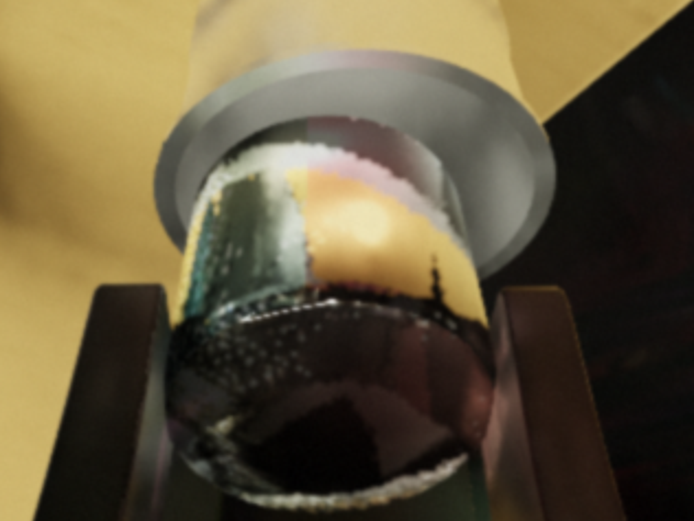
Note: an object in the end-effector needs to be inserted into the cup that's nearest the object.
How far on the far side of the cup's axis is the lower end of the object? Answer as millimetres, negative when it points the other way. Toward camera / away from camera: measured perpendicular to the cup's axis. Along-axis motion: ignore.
-0.6

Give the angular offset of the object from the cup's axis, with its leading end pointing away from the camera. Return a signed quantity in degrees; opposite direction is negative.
10.2

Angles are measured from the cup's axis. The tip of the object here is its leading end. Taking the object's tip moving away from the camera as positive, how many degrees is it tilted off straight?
10.2°

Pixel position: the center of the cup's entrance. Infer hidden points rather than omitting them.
(355, 199)

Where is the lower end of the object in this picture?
(327, 221)

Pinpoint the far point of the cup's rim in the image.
(356, 301)

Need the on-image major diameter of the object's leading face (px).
266 px

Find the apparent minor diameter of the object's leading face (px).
203 px

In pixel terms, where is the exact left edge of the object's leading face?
(194, 226)

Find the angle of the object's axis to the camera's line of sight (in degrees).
41.7°

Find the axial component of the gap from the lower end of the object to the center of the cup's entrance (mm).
4.3 mm

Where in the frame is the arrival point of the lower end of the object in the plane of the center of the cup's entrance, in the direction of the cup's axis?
(327, 197)

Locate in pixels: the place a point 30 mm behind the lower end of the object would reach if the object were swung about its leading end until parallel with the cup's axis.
(329, 438)
